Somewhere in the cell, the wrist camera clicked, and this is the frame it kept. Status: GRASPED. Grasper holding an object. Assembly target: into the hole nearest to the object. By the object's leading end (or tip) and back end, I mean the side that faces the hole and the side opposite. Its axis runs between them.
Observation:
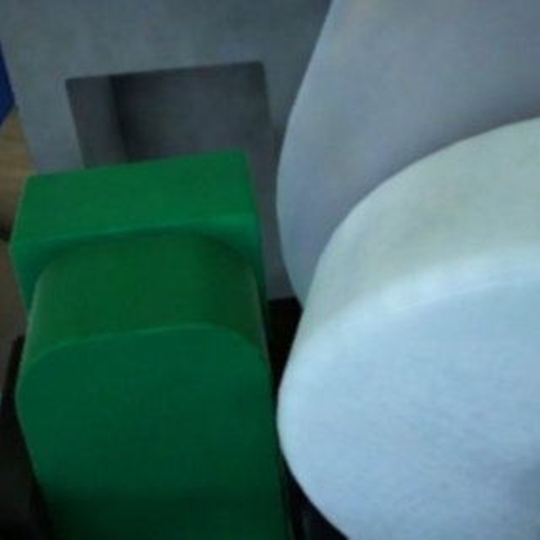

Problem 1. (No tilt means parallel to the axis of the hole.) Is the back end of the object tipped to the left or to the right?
right

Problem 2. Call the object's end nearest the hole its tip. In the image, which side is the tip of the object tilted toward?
Left

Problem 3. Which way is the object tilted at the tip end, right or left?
Left

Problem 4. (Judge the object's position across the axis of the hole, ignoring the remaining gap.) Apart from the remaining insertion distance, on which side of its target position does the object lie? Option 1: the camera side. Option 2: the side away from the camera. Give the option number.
2

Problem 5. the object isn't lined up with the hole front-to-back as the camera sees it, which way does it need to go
forward, toward the camera

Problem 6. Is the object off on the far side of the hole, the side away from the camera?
Yes

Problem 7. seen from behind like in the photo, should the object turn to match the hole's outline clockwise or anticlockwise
anticlockwise

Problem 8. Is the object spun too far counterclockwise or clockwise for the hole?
Clockwise

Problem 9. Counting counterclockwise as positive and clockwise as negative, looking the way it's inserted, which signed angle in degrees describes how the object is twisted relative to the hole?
-2°

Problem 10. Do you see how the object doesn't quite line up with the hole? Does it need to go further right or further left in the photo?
It needs to go further left.
